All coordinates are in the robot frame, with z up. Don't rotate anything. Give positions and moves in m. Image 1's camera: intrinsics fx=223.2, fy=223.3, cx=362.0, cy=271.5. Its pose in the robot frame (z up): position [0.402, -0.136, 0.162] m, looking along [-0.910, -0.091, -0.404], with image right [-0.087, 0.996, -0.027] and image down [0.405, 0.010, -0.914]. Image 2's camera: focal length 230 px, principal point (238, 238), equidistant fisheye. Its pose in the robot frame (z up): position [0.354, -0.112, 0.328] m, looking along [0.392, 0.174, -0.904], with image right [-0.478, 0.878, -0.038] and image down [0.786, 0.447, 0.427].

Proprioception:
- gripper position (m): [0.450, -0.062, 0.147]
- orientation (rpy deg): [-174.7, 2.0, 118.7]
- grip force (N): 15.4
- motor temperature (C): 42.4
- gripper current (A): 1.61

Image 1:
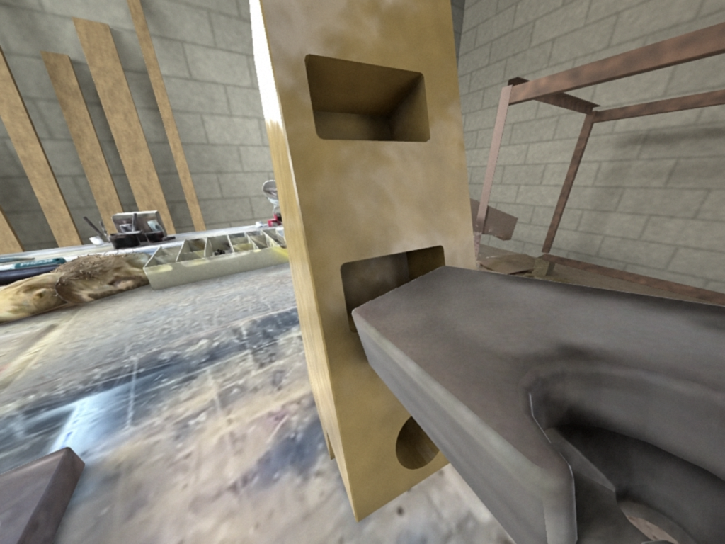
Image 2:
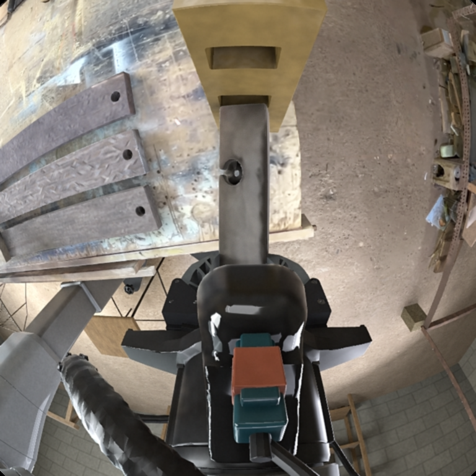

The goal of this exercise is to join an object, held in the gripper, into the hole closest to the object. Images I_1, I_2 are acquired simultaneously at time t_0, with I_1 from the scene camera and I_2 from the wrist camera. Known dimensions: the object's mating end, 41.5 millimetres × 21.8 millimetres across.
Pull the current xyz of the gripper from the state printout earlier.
[0.450, -0.062, 0.147]
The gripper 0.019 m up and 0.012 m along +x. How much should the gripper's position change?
[0.012, 0.000, 0.019]
